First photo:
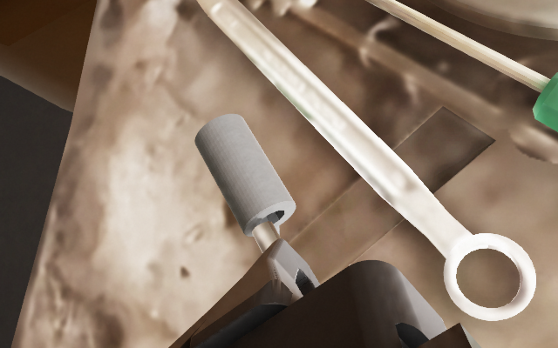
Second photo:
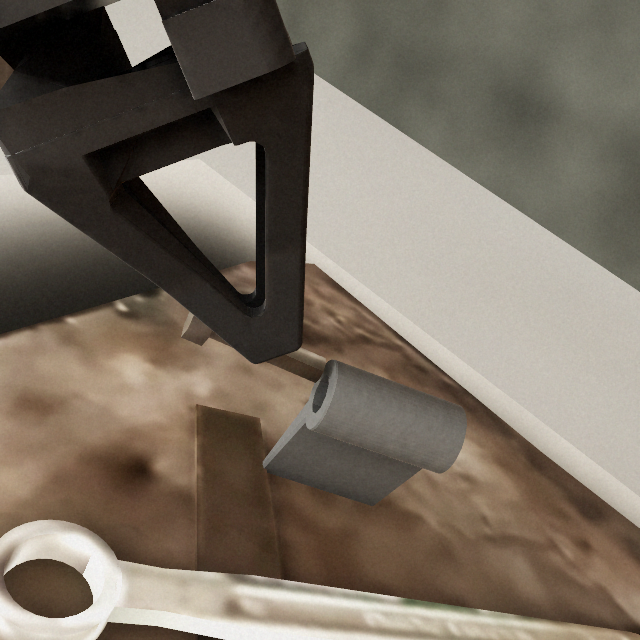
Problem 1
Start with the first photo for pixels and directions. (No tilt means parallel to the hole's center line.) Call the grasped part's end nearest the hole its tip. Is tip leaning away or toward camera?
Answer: away
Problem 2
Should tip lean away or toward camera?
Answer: toward
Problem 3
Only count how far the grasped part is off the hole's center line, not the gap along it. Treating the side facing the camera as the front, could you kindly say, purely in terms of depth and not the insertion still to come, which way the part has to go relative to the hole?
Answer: Toward the back
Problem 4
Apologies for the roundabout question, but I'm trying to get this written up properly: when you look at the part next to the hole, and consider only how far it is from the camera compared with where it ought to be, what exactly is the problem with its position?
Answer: It's too close to the camera
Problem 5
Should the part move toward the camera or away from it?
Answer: away
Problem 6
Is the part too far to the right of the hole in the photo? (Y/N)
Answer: N
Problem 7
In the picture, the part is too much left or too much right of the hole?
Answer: Too much left
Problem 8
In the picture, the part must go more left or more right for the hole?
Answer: More right
